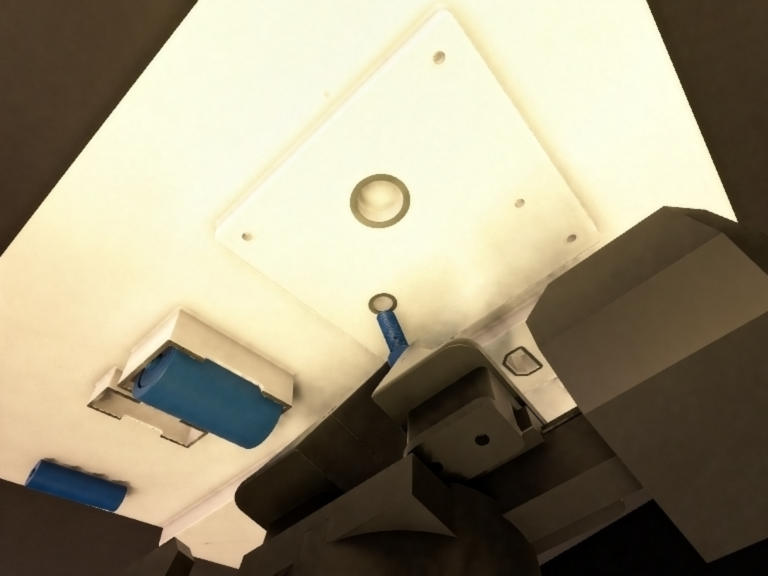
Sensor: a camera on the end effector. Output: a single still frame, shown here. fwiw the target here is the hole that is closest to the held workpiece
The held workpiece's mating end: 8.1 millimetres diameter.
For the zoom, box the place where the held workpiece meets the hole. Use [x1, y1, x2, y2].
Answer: [330, 270, 430, 370]
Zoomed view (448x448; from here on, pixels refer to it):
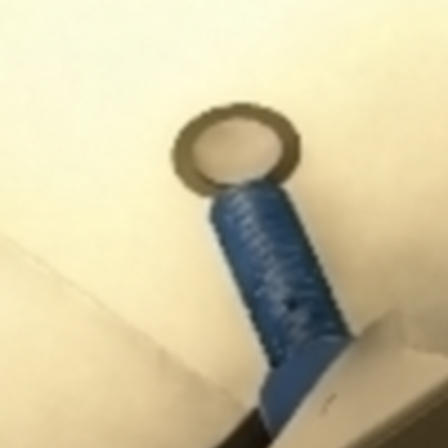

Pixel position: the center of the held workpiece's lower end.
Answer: (247,204)

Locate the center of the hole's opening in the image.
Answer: (236,154)

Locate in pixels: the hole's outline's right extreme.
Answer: (282,147)

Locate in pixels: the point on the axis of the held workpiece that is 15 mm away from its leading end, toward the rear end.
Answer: (301,329)

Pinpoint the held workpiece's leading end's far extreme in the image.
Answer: (248,228)

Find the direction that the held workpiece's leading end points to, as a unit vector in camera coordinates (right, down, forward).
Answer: [-0.33, -0.73, 0.59]

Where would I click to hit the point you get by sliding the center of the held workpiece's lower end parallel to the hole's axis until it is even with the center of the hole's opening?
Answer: (244,184)

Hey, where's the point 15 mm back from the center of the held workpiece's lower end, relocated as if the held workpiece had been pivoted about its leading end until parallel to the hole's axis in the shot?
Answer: (263,314)

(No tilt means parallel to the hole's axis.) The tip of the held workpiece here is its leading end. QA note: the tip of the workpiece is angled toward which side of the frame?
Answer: Left

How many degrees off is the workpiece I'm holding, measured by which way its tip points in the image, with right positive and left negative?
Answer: -13°

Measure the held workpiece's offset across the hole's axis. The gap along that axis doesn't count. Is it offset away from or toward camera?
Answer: Away

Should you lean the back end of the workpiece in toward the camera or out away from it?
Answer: toward
